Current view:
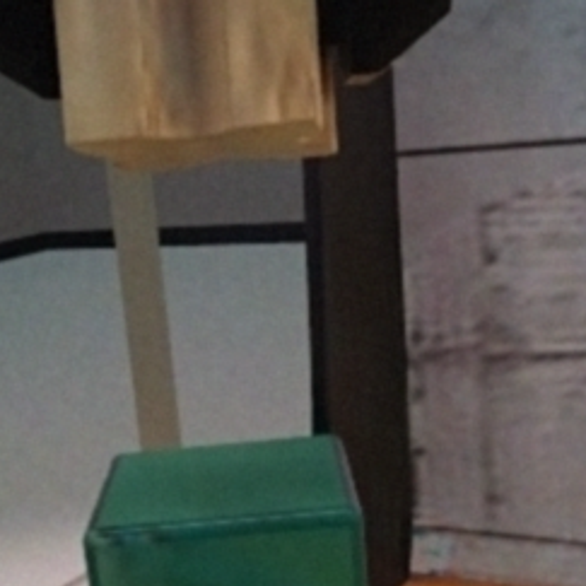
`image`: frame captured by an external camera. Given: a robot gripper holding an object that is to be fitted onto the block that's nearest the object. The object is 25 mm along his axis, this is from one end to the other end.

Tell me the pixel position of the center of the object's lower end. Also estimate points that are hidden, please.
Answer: (212, 151)
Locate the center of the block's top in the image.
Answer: (223, 476)
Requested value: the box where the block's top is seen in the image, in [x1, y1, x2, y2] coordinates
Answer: [78, 430, 362, 534]
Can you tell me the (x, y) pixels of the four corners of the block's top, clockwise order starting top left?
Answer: (111, 451), (340, 430), (362, 509), (78, 534)
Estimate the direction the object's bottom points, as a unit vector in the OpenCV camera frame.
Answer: [0.07, 0.99, 0.11]
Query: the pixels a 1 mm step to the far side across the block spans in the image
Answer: 2.7
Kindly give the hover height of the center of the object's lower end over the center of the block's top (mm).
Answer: 36.7
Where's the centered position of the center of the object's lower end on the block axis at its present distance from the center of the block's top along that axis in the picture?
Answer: (188, 152)
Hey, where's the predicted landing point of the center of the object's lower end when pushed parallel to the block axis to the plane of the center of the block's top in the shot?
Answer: (246, 481)
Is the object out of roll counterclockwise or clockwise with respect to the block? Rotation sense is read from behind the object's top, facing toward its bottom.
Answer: clockwise
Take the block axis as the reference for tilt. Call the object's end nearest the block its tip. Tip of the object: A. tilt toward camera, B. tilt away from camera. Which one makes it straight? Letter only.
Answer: B
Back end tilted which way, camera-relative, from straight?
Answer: Away from the camera.
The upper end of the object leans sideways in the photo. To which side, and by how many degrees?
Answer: Right, 1.8°
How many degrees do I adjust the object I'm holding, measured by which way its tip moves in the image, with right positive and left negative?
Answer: 1.8°
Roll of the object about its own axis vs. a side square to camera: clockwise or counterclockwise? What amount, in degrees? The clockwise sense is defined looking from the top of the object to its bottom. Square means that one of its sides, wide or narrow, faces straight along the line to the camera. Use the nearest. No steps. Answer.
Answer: 9.7° clockwise
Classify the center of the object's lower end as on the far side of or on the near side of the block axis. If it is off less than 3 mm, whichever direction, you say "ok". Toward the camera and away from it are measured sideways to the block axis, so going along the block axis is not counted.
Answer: ok
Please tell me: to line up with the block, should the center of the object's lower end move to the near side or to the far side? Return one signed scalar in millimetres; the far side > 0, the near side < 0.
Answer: 2.3
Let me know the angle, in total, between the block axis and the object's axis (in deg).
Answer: 10.3
